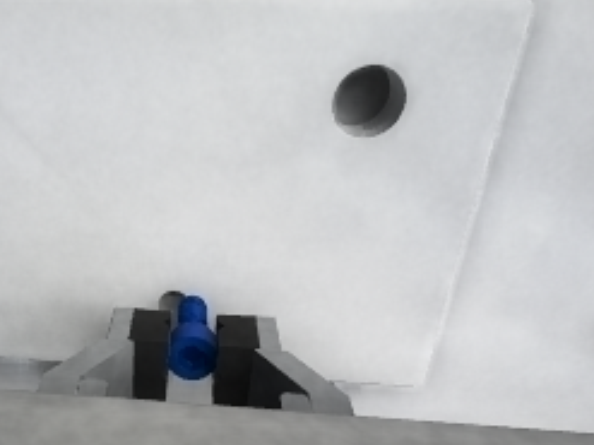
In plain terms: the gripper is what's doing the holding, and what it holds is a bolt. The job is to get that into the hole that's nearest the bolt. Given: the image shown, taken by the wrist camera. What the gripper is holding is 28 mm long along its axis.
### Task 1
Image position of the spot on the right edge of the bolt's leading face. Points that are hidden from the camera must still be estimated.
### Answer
(207, 309)
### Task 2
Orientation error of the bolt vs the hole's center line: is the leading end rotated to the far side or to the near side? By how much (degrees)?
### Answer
3.1° to the far side
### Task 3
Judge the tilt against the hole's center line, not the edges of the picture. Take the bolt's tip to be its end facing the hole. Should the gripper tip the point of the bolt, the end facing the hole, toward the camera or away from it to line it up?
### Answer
Toward the camera
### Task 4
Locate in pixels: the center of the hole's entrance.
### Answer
(173, 305)
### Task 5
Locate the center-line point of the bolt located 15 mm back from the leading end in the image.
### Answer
(192, 333)
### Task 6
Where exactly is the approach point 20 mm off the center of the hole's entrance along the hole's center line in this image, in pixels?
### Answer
(170, 342)
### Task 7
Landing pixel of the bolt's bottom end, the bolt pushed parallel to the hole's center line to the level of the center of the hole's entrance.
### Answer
(193, 305)
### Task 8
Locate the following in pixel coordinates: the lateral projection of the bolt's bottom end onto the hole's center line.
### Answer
(173, 308)
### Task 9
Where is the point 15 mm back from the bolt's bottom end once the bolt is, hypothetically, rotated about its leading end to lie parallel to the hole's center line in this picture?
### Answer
(192, 336)
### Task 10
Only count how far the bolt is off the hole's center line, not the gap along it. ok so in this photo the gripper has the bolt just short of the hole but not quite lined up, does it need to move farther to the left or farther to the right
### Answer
farther to the left
